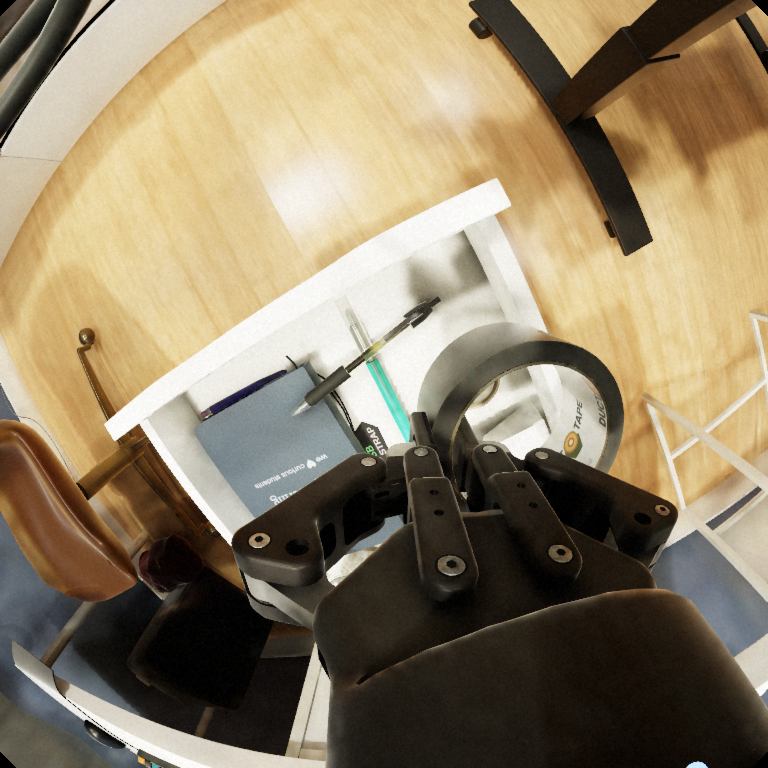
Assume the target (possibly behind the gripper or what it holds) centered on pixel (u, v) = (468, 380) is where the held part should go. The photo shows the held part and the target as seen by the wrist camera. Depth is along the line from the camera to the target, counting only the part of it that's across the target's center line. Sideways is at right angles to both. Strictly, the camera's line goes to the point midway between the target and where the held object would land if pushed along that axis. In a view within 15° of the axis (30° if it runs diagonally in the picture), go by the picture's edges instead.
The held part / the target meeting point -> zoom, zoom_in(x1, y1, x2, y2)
zoom_in(380, 250, 620, 490)
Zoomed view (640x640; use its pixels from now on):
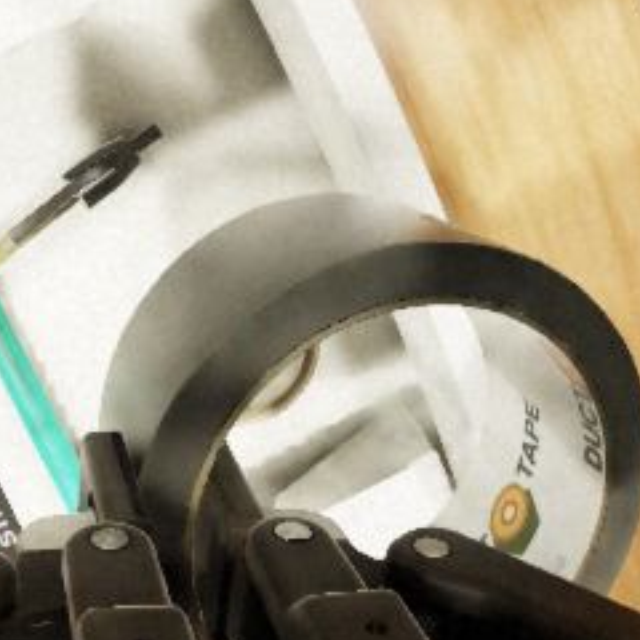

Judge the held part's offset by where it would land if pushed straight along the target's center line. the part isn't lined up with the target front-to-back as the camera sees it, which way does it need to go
back, away from the camera

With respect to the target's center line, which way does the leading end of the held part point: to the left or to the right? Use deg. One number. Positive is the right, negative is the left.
-6.2

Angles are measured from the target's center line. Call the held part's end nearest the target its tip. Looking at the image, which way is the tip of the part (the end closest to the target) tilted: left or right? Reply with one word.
left
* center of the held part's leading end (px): [325, 420]
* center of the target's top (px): [237, 348]
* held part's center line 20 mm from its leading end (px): [357, 459]
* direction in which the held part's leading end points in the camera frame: [-0.02, -0.31, 0.95]
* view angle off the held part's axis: 29.3°
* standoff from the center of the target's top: 71.5 mm
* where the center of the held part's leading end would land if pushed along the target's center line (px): [271, 317]
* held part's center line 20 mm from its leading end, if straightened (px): [346, 461]
